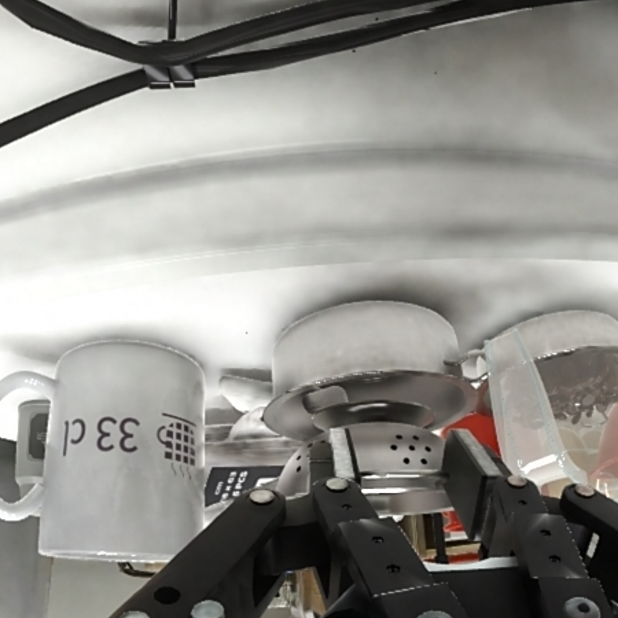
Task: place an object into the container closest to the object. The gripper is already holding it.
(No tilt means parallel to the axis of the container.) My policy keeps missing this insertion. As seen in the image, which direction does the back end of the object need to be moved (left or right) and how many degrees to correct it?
Right, 4 degrees
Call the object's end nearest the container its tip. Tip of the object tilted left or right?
Right
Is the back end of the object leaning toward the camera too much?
No
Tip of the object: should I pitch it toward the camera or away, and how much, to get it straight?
Away, 2°
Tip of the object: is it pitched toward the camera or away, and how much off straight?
Toward, 2°
